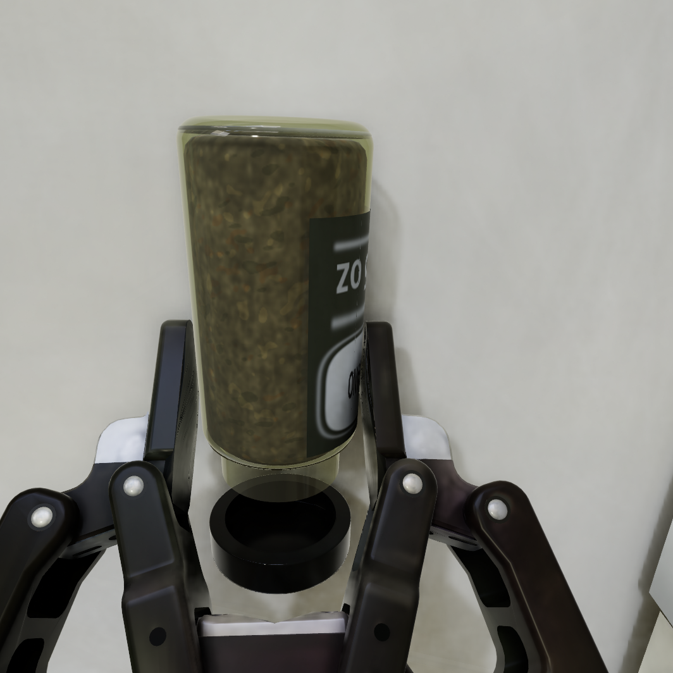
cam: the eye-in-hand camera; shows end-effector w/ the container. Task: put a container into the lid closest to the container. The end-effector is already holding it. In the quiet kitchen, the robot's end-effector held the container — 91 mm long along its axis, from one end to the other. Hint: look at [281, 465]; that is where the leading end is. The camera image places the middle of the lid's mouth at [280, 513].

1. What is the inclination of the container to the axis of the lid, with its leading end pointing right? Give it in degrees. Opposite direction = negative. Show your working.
Leading end at [281, 465]
50 mm back along its center line: [278, 302]
If it were straight, that would be at [278, 301]
The difference has a component of 0.6 px right
At about 3.91 px/mm, that's 0.6 / 3.91 = 0.2 mm
Its rear end leans asin(0.2 / 50) = 0° that way
=> 0
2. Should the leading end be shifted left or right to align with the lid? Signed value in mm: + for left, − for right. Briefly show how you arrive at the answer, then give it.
Leading end at [281, 465], lid at [280, 513]
Gap along the axis ≈ 19.0 mm
Pushed straight in, it lands at [281, 516]
Its miss has a component of 0.9 px right
Scale that way ≈ 3.18 px/mm
Offset = 0.9 / 3.18 = 0.3 mm
=> 0.3
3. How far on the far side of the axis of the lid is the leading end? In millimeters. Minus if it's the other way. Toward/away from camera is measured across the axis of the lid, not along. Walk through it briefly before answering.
Leading end at [281, 465], lid at [280, 513]
Gap along the axis ≈ 19.0 mm
Pushed straight in, it lands at [281, 516]
Its miss has a component of 3.1 px toward the camera
Scale that way ≈ 2.05 px/mm
Offset = 3.1 / 2.05 = 1.5 mm
=> -1.5
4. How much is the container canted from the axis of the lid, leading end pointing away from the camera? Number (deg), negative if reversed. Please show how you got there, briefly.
Leading end at [281, 465]
50 mm back along its center line: [278, 302]
If it were straight, that would be at [278, 301]
The difference has a component of 1.2 px toward the camera
At about 1.02 px/mm, that's 1.2 / 1.02 = 1.2 mm
Its rear end leans asin(1.2 / 50) = 1° that way, so its leading end points away from the camera
=> 1
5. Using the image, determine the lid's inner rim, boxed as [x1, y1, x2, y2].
[224, 481, 335, 552]
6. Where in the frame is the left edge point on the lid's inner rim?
[224, 515]
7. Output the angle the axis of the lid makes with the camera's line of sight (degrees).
51
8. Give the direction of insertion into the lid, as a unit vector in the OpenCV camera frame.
[-0.02, 0.91, 0.41]
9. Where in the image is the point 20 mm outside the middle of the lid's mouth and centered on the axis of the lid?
[279, 459]
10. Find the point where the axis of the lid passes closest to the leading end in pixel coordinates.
[280, 462]
